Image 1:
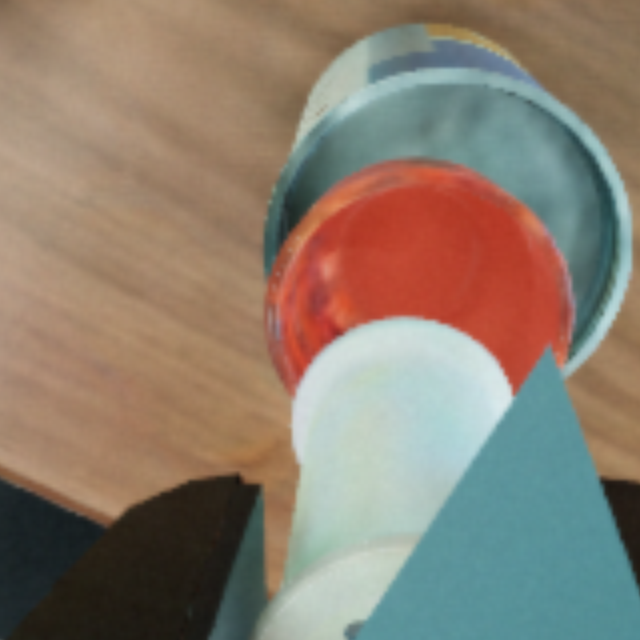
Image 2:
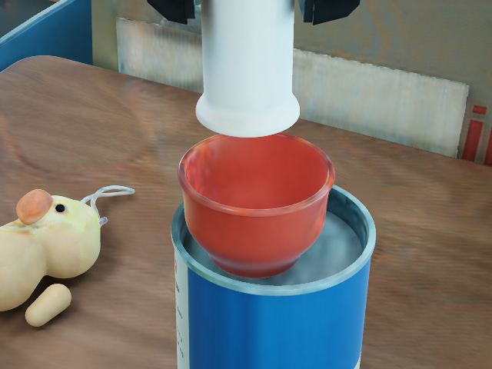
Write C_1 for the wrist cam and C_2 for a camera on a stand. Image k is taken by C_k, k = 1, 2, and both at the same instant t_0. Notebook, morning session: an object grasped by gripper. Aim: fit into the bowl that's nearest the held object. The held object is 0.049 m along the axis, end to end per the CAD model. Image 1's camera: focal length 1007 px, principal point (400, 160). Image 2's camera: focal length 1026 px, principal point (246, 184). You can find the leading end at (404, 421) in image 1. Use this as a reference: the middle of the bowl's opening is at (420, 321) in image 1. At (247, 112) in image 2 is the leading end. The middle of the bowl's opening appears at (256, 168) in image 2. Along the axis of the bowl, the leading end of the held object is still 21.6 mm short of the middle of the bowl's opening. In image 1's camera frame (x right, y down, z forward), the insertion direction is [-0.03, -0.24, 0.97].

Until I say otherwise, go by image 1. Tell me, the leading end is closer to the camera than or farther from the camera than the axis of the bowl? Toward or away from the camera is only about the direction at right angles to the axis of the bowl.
farther

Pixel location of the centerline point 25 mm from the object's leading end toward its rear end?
(407, 533)

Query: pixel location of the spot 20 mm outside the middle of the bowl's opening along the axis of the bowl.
(427, 382)

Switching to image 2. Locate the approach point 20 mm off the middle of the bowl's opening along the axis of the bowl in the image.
(257, 109)

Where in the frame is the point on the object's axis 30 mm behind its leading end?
(247, 13)

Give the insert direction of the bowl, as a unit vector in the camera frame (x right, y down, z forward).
[-0.02, 0.84, 0.54]

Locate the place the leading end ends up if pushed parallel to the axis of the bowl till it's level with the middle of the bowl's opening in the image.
(246, 176)

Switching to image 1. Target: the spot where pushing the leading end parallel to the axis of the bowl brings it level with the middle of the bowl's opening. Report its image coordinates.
(399, 351)
